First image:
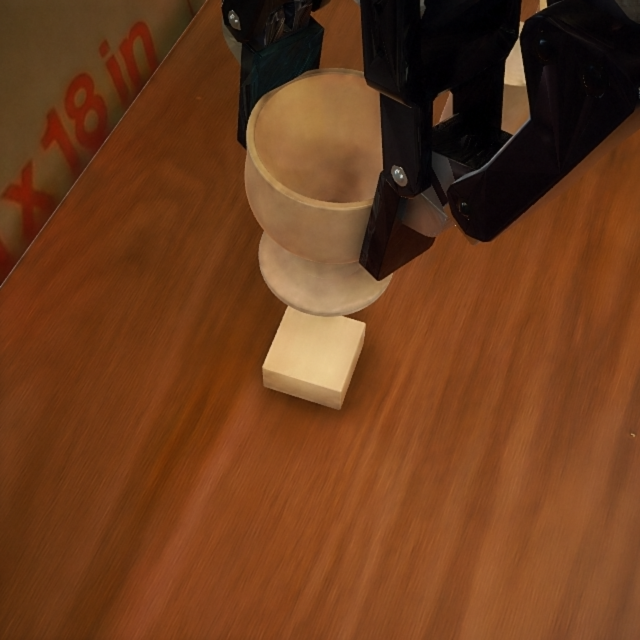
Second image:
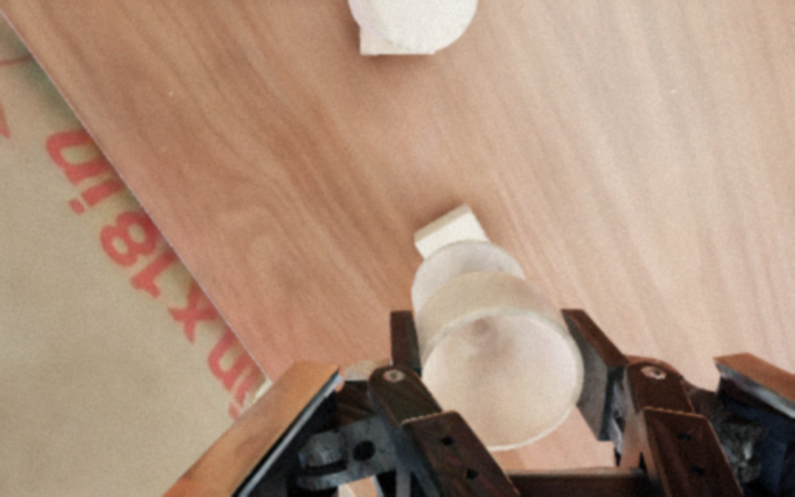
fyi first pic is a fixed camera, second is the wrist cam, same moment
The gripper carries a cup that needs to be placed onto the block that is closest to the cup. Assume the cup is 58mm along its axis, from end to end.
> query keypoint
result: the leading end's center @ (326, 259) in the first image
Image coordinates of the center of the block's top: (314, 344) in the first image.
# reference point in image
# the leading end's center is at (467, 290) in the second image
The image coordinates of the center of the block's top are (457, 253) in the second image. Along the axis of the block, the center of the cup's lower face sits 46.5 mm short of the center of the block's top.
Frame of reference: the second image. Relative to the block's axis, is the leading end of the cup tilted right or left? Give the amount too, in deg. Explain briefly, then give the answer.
Leading end at (467, 290)
50 mm back along its center line: (494, 368)
If it were straight, that would be at (489, 368)
The difference has a component of 4.4 px right
At about 3.55 px/mm, that's 4.4 / 3.55 = 1.2 mm
Its back end leans asin(1.2 / 50) = 1° that way, so its leading end points left
Answer: left, 1°

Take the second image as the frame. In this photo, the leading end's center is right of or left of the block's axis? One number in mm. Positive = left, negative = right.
0.1

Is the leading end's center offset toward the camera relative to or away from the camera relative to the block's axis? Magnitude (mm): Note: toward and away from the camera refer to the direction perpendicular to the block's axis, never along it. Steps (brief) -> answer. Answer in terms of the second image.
The second image: leading end at (467, 290), block at (457, 253)
The first image: leading end at (326, 259), block at (314, 344)
Let g be the gap along the axis, d the offset away from the second image's camera, and s the offset to the right in the second image
s ≈ -0.1 mm
In the second image it looks 14.0 mm out along the axis: 0.39 g + 0.92 d = 14.0
In the first image it looks 26.1 mm out along the axis: 0.49 g - 0.75 d - 0.45 s = 26.1
Solving: g = 46.4 mm, d = -4.4 mm
Answer: toward, 4.4 mm
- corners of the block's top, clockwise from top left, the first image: (289, 298), (367, 322), (342, 392), (260, 367)
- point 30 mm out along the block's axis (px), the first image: (317, 299)
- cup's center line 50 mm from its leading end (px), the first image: (336, 154)
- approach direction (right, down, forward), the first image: [-0.03, 0.51, 0.86]
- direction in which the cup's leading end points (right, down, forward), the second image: [-0.03, -0.37, 0.93]
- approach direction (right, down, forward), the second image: [0.00, -0.37, 0.93]
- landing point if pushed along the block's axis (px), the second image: (454, 244)
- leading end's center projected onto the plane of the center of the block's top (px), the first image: (321, 334)

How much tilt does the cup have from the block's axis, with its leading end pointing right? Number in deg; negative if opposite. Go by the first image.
-1
